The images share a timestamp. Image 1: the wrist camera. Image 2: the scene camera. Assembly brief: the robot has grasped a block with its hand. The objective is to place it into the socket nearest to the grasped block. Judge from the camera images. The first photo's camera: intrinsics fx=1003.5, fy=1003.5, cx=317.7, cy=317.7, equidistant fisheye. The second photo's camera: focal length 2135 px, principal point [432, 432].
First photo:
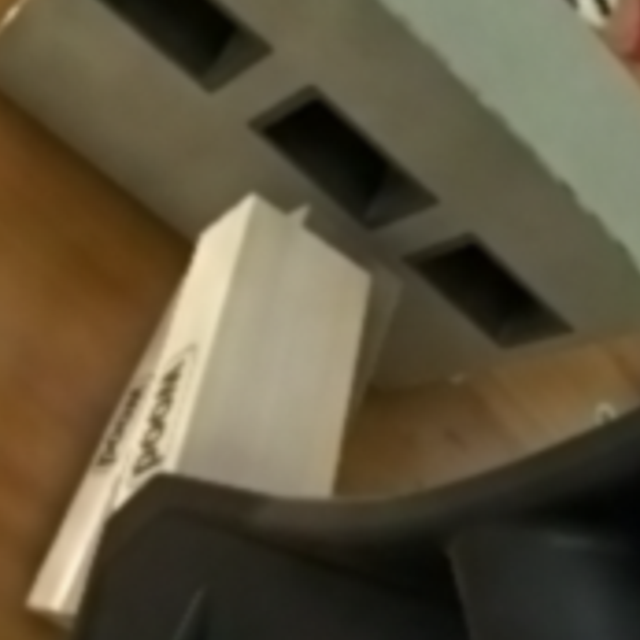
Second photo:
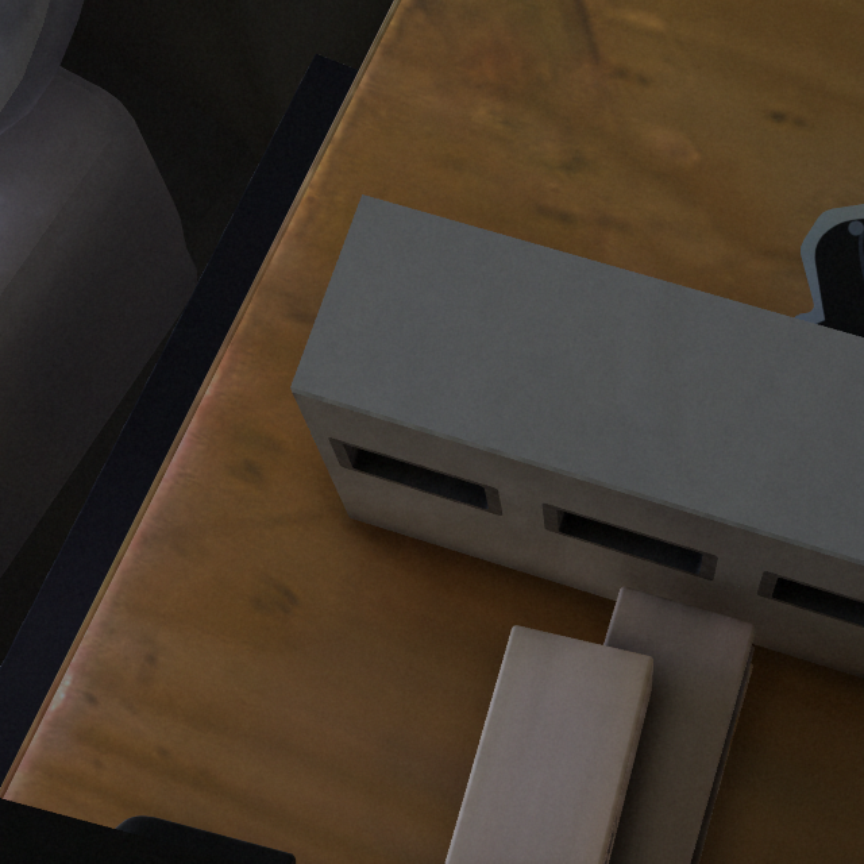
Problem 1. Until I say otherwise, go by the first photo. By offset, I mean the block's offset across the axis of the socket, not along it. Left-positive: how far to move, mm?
-1.9 mm

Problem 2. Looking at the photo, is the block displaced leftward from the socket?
Yes

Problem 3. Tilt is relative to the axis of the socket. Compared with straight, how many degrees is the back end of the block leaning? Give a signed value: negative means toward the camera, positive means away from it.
-9°

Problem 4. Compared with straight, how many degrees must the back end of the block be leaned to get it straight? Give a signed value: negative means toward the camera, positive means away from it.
+9°

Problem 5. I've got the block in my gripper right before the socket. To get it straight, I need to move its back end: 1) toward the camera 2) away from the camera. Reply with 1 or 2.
2

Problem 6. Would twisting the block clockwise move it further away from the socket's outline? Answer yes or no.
No

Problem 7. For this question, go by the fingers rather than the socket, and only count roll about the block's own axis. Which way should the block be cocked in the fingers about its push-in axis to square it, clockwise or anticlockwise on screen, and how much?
clockwise, 2°

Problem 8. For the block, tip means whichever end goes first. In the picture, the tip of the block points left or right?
left

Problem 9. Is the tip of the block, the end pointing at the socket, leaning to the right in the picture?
No

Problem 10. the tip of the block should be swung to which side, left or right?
right
